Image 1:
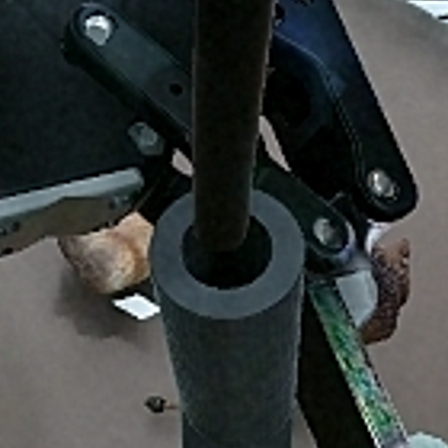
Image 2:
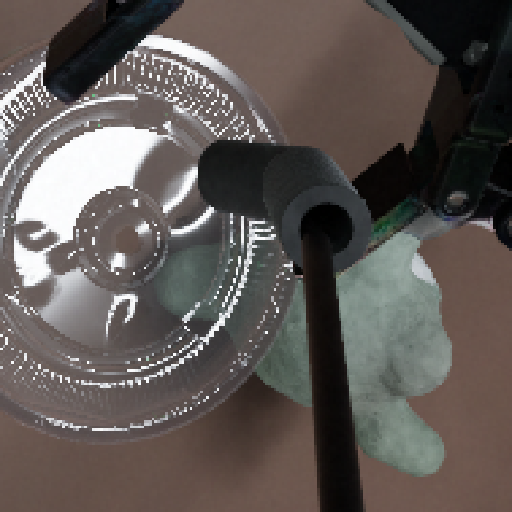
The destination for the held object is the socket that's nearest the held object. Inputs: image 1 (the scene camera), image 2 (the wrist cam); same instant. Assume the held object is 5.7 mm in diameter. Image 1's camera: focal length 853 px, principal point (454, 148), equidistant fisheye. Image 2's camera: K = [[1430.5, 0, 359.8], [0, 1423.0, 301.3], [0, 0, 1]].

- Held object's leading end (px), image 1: (220, 227)
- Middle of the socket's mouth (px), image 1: (226, 248)
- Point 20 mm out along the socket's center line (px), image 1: (221, 138)
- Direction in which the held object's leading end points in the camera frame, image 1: [-0.26, 0.53, 0.81]
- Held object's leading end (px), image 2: (316, 244)
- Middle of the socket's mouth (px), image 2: (326, 229)
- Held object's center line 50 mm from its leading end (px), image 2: (325, 345)
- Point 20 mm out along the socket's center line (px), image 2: (340, 254)
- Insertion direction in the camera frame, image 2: [-0.15, -0.27, 0.95]
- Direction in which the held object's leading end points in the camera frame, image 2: [-0.06, -0.36, 0.93]
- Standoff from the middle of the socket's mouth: 9.3 mm
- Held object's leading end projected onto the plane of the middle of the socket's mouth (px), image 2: (310, 233)
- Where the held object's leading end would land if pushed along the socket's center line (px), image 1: (223, 272)

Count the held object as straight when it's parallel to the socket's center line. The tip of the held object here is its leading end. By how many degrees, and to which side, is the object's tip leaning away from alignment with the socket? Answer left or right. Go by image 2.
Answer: 5 degrees, right

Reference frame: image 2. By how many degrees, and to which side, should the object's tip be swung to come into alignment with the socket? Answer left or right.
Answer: 5 degrees, left

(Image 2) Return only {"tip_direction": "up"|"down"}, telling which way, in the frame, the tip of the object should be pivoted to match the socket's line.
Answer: {"tip_direction": "down"}

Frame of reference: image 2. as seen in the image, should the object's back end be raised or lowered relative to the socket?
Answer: it should be raised.

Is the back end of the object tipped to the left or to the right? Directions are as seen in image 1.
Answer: right

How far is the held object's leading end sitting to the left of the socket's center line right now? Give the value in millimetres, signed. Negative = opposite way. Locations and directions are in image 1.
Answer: 0.5
